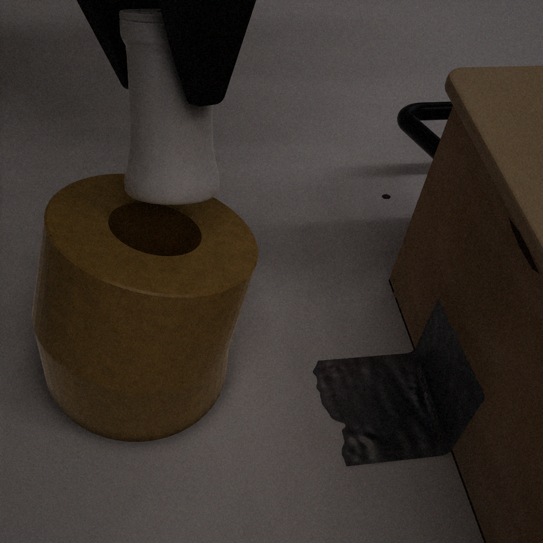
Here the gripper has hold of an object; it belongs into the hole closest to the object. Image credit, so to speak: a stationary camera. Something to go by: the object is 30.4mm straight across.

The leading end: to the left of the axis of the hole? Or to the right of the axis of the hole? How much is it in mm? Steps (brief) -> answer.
Leading end at [172, 192], hole at [155, 228]
Gap along the axis ≈ 13.1 mm
Pushed straight in, it lands at [164, 225]
Its miss has a component of 8.0 px right
Scale that way ≈ 3.05 px/mm
Offset = 8.0 / 3.05 = 2.6 mm
So: 2.6 mm right
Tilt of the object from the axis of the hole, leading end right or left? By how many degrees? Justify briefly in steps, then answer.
Leading end at [172, 192]
30 mm back along its center line: [170, 98]
If it were straight, that would be at [192, 108]
The difference has a component of 23.1 px left
At about 3.32 px/mm, that's 23.1 / 3.32 = 7.0 mm
Its rear end leans asin(7.0 / 30) = 13° that way, so its leading end points right
So: 13° right
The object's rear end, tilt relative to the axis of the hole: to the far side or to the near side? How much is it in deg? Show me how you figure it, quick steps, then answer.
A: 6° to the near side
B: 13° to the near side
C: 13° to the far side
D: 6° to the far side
If it were straight, the object would be seen about 61° from end-on
It's seen about 74° from end-on
Its rear end leans 74 - 61 = 13° to the far side, so its leading end points to the near side
So: C
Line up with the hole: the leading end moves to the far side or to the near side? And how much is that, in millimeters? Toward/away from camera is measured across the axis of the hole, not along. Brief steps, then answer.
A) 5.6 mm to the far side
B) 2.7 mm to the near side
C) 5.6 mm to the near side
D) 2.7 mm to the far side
Leading end at [172, 192], hole at [155, 228]
Gap along the axis ≈ 13.1 mm
Pushed straight in, it lands at [164, 225]
Its miss has a component of 4.3 px to the far side
Scale that way ≈ 1.6 px/mm
Offset = 4.3 / 1.6 = 2.7 mm
So: B
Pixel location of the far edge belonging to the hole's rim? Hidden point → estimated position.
[161, 204]
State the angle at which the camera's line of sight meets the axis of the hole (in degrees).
58
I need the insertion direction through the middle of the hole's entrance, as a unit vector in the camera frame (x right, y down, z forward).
[-0.27, 0.79, 0.55]
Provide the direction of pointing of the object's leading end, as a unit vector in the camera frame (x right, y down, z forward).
[-0.04, 0.92, 0.38]
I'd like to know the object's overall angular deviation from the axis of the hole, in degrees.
18
